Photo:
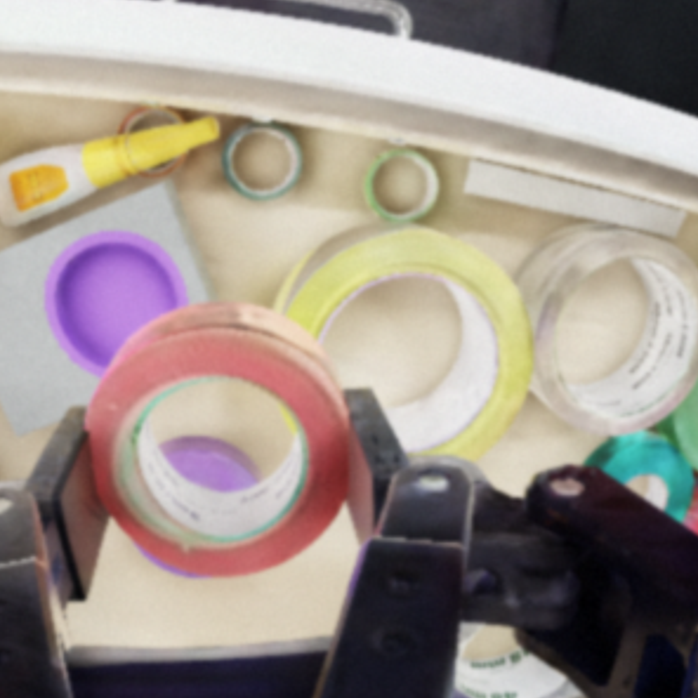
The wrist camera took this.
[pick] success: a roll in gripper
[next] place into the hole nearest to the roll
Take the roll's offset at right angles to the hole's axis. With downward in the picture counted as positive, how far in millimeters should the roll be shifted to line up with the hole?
+10.4 mm

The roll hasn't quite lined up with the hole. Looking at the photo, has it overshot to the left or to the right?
It has overshot to the right.

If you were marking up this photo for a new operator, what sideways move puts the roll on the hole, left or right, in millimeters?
Left, 55.0 mm
